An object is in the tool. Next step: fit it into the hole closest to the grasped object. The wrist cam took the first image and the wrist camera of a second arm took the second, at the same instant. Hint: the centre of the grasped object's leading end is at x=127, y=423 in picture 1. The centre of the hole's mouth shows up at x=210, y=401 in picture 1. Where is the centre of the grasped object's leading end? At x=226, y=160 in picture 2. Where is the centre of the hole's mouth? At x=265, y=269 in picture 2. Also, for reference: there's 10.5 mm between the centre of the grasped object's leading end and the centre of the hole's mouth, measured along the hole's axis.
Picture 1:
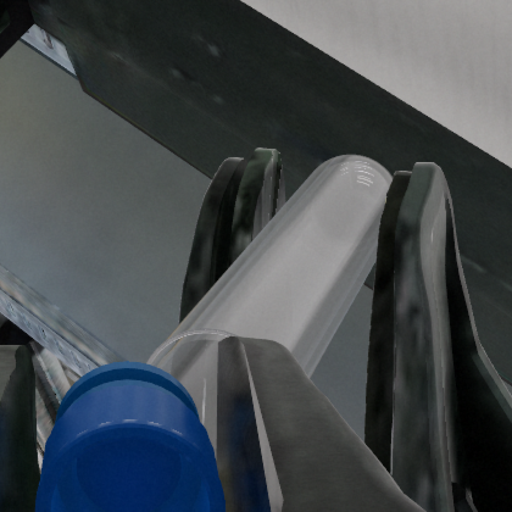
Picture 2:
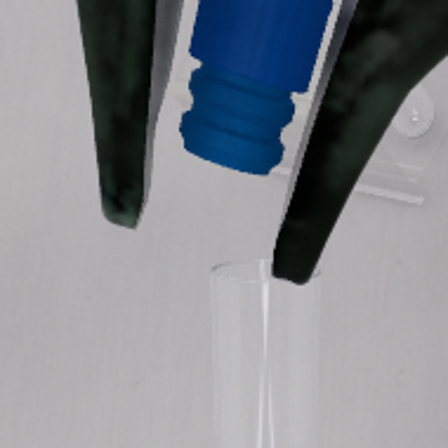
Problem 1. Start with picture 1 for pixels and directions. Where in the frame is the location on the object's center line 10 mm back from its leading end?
x=129, y=475
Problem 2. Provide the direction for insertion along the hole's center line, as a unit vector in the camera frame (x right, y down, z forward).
[0.30, -0.16, 0.94]
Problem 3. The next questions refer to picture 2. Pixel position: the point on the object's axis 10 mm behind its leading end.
x=252, y=55
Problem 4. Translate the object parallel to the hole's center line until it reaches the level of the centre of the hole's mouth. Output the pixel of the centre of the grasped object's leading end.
x=229, y=266
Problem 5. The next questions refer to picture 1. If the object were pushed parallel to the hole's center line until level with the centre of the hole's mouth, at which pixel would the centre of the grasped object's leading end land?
x=162, y=380
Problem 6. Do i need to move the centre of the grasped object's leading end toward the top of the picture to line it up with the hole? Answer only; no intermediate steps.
no
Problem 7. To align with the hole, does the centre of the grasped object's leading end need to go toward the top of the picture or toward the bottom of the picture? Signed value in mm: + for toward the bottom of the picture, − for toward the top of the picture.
1.4
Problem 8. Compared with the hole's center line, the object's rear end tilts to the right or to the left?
right
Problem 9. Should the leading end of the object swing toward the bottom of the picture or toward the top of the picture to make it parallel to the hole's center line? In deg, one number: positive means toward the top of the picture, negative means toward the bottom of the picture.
-1.0
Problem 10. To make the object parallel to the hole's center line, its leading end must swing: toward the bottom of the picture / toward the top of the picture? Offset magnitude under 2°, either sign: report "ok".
ok
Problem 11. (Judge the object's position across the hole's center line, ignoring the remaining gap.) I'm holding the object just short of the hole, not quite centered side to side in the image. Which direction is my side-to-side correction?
Rightward.
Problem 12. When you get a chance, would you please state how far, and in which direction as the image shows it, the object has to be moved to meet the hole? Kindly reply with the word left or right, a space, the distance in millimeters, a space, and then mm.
right 4.0 mm
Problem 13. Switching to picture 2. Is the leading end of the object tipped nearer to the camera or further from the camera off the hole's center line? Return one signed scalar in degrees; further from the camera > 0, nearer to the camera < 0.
2.2
